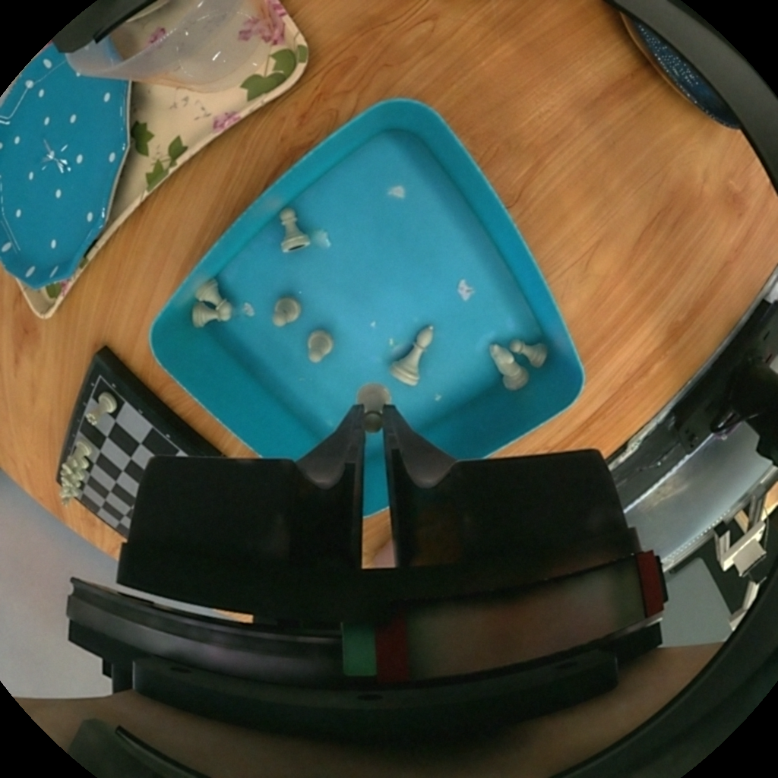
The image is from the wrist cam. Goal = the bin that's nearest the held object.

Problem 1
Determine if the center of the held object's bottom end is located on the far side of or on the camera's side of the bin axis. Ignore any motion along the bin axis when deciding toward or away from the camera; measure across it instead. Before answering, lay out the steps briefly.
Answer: Leading end at (373, 396), bin at (369, 364)
Gap along the axis ≈ 5.2 mm
Pushed straight in, it lands at (374, 390)
Its miss has a component of 25.5 px away from the camera
Scale that way ≈ 1.81 px/mm
Offset = 25.5 / 1.81 = 14.1 mm
=> Far side
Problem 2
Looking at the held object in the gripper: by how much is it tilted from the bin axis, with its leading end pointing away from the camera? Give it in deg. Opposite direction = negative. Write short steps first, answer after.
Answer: If it were straight, the held object would be seen about 33° from end-on
It's seen about 36° from end-on
Its back end leans 36 - 33 = 3° away from the camera, so its leading end points towards the camera
=> -3
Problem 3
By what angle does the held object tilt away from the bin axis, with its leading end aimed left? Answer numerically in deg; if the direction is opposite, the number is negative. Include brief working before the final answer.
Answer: Leading end at (373, 396)
20 mm back along its center line: (372, 423)
If it were straight, that would be at (373, 421)
The difference has a component of 0.2 px left
At about 2.32 px/mm, that's 0.2 / 2.32 = 0.1 mm
Its back end leans asin(0.1 / 20) = 0° that way
=> 0
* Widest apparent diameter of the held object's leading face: 34 px
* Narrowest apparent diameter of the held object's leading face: 27 px
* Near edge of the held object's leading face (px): (374, 382)
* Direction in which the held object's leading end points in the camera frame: [-0.01, -0.57, 0.82]
